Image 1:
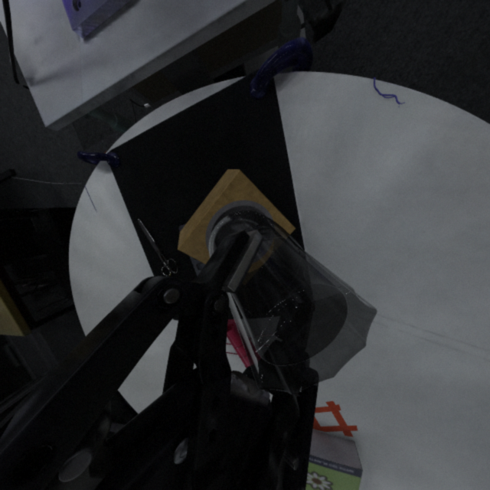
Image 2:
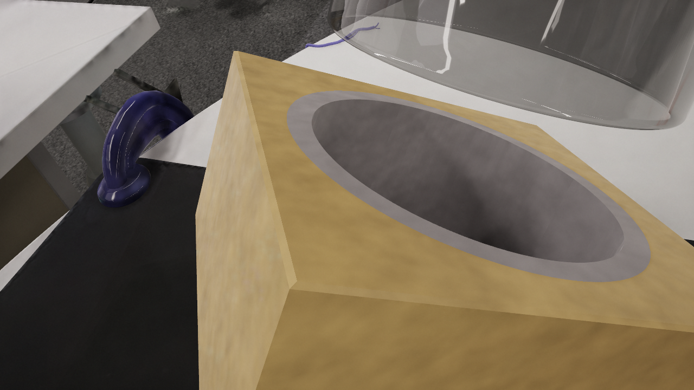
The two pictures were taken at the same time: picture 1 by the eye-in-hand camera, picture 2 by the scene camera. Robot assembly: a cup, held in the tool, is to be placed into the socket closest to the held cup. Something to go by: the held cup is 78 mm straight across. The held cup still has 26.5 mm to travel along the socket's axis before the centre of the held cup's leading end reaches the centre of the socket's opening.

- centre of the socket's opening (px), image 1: (242, 237)
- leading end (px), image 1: (244, 245)
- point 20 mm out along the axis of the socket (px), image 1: (247, 243)
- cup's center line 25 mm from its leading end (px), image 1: (251, 254)
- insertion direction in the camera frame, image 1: [-0.31, -0.42, 0.85]
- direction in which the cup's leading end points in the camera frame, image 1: [-0.27, -0.36, 0.89]
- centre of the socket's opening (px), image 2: (465, 165)
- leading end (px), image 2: (497, 63)
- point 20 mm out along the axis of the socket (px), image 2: (499, 91)
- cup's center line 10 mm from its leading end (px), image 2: (513, 17)
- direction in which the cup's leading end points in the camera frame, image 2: [-0.22, 0.88, 0.43]
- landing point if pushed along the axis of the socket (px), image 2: (452, 167)
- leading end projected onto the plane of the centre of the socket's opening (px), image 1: (237, 236)
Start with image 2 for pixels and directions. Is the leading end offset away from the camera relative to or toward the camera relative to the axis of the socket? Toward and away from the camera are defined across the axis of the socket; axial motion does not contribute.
toward
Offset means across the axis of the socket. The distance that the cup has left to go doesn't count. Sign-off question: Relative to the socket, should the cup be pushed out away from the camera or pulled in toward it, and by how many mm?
Out away from the camera, 5.4 mm
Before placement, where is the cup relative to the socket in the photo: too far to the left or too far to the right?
It's too far to the left.
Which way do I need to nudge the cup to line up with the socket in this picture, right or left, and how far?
Right, 2.9 mm
